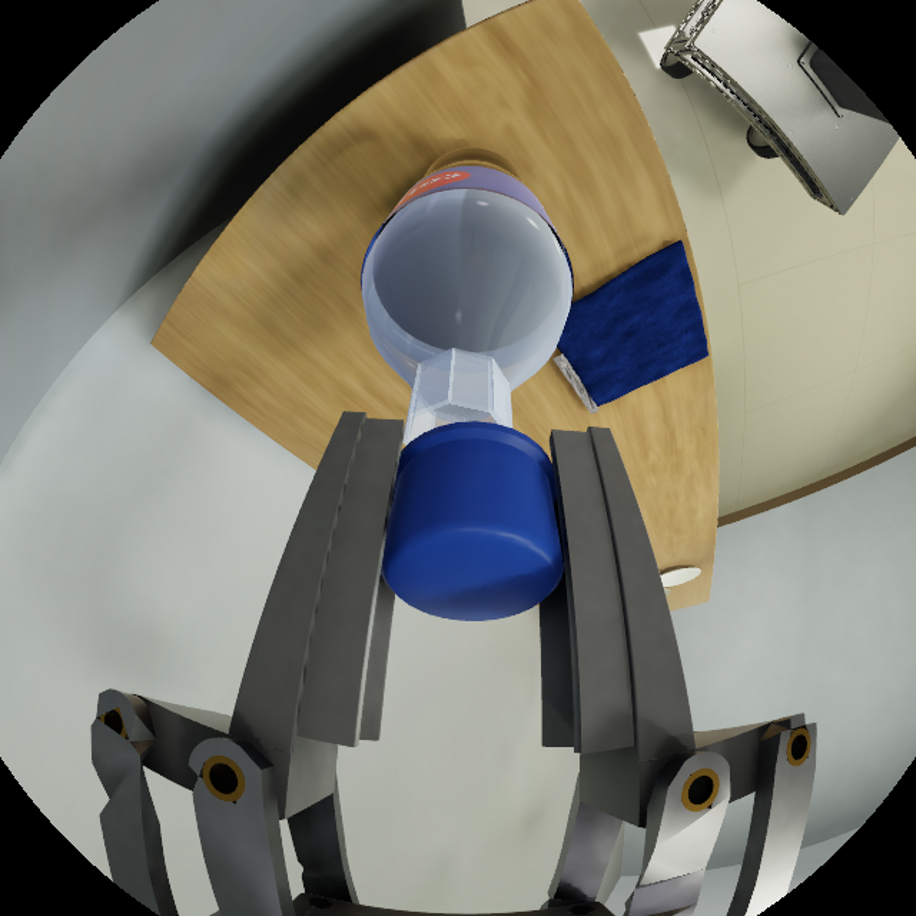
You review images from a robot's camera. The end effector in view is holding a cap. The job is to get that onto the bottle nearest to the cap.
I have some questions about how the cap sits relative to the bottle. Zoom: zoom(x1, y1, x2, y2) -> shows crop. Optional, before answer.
zoom(280, 270, 730, 720)
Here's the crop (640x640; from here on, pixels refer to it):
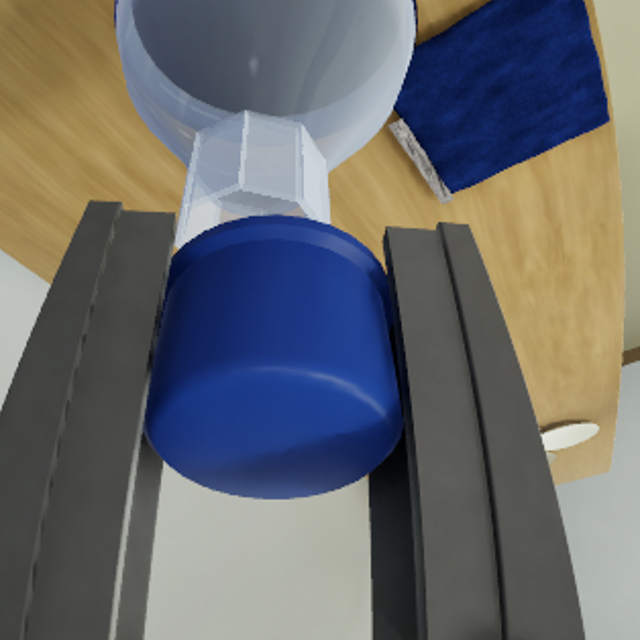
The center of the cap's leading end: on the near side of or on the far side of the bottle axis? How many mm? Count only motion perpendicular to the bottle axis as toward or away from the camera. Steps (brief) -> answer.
Leading end at x=274, y=311, bottle at x=250, y=240
Gap along the axis ≈ 18.9 mm
Pushed straight on, it lands at x=277, y=214
Its miss has a component of 27.1 px to the near side
Scale that way ≈ 3.87 px/mm
Offset = 27.1 / 3.87 = 7.0 mm
So: 7.0 mm to the near side
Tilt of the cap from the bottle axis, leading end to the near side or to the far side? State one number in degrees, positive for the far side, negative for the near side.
12
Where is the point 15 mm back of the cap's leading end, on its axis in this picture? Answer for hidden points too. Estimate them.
x=272, y=396
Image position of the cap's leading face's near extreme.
x=281, y=214
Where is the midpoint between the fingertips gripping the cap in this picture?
x=276, y=274
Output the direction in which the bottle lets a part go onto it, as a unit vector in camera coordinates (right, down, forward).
[0.05, -0.80, 0.60]
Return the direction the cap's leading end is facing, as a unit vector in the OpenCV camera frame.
[0.04, -0.65, 0.76]
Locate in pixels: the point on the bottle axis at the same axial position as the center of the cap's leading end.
x=244, y=334
